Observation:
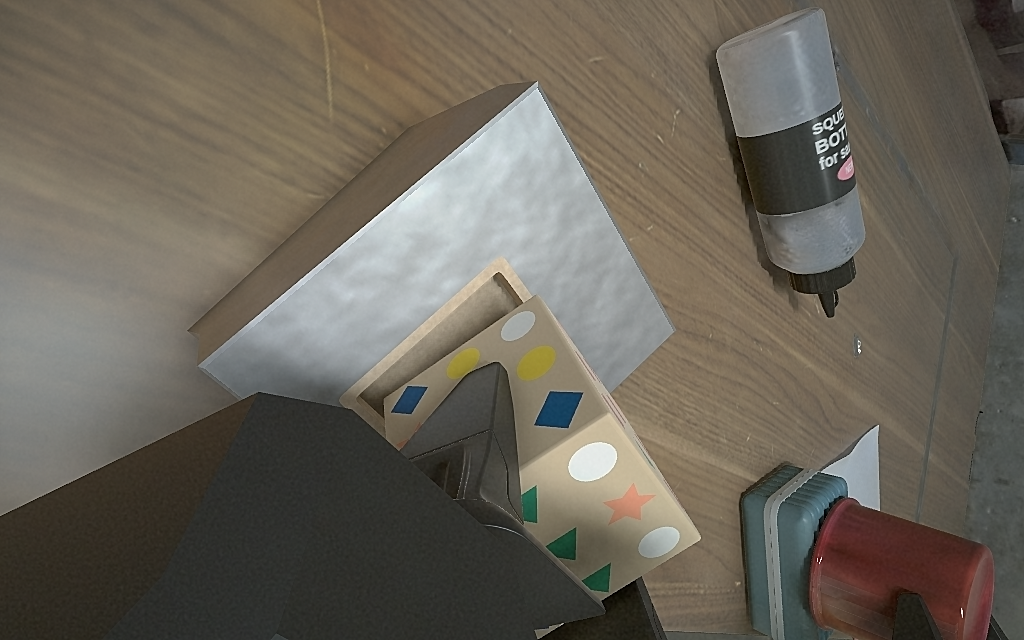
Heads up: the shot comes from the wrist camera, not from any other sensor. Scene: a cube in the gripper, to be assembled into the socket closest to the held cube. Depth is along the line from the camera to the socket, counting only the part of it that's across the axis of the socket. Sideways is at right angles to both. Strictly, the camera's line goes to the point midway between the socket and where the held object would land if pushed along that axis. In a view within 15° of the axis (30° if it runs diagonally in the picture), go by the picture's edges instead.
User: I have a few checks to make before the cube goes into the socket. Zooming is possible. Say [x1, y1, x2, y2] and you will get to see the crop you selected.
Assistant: [200, 120, 720, 640]
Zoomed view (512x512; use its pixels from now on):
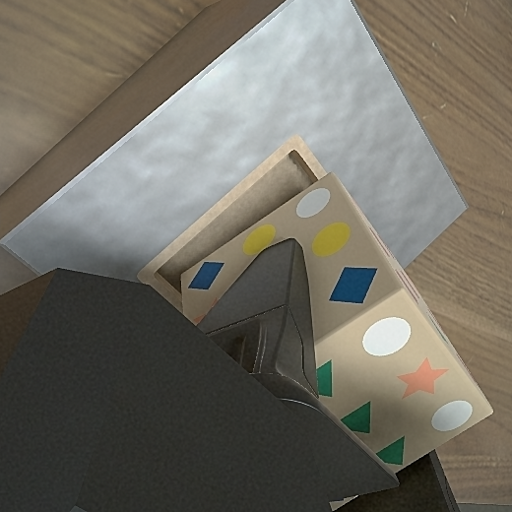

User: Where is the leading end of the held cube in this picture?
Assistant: (303, 278)

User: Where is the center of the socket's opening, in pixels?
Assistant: (277, 268)

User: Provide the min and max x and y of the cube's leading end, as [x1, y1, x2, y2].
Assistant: [178, 168, 412, 367]

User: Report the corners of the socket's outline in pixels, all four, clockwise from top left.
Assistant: (151, 274), (294, 147), (379, 262), (261, 375)

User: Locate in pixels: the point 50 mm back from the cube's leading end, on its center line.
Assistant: (348, 398)

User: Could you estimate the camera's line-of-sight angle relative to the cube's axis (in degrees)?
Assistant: 40°

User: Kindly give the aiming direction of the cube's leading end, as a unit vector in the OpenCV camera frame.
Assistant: [-0.23, -0.48, 0.84]

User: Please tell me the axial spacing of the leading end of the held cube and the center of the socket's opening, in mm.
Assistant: 8.0 mm

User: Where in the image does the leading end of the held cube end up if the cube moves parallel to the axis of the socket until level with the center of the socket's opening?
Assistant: (293, 267)

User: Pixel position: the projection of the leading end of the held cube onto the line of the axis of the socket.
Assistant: (286, 278)

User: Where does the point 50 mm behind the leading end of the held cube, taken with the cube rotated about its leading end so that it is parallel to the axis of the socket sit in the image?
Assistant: (388, 363)

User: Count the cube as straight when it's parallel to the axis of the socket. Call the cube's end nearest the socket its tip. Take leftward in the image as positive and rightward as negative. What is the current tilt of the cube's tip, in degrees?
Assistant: -15°

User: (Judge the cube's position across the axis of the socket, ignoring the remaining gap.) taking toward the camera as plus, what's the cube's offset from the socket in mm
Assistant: -4.6 mm

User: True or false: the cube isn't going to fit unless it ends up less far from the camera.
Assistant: True

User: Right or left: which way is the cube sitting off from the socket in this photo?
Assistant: right

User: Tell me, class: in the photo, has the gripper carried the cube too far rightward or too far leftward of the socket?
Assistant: It has carried it too far rightward.
